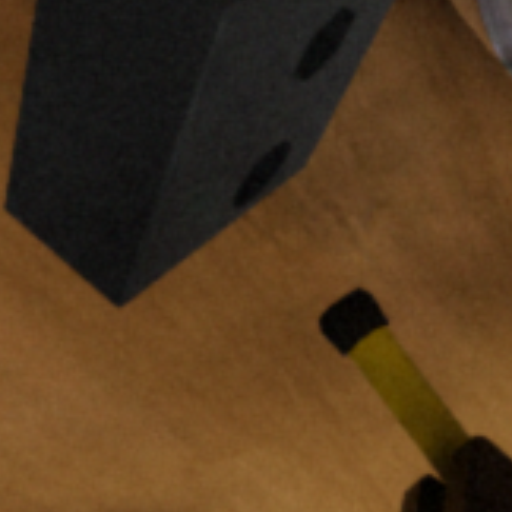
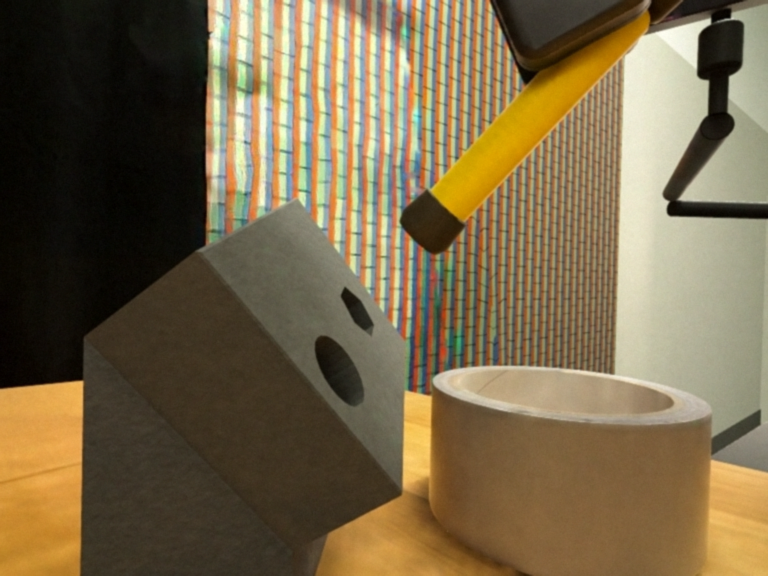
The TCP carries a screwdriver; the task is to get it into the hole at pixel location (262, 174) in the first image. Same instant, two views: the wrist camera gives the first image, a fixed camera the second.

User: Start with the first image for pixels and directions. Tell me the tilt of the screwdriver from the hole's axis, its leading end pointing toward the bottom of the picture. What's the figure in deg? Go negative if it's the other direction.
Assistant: -12
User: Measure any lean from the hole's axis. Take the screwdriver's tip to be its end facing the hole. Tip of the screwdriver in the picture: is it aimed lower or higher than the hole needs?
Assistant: higher
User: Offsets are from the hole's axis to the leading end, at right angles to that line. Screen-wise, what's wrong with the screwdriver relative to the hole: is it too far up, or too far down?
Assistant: It's too far down on the screen.
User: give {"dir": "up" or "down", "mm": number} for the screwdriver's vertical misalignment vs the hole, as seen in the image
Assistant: {"dir": "down", "mm": 10.2}
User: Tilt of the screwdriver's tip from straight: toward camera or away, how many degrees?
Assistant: Away, 7°
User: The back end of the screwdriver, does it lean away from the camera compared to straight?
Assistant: No
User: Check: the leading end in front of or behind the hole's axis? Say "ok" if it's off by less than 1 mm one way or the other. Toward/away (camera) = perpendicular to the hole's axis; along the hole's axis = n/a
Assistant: In front
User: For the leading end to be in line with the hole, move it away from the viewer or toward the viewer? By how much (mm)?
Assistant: 11.9 mm away
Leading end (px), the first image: (340, 304)
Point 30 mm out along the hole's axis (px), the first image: (367, 262)
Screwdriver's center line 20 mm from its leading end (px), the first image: (401, 385)
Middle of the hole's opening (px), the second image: (340, 370)
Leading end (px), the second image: (418, 237)
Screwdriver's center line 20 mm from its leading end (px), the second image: (487, 164)
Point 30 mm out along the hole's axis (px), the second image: (449, 302)
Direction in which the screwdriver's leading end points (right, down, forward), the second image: [-0.65, 0.68, 0.33]
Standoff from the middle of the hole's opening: 32.4 mm
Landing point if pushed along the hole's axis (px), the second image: (300, 316)
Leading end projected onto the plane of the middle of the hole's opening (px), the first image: (219, 202)
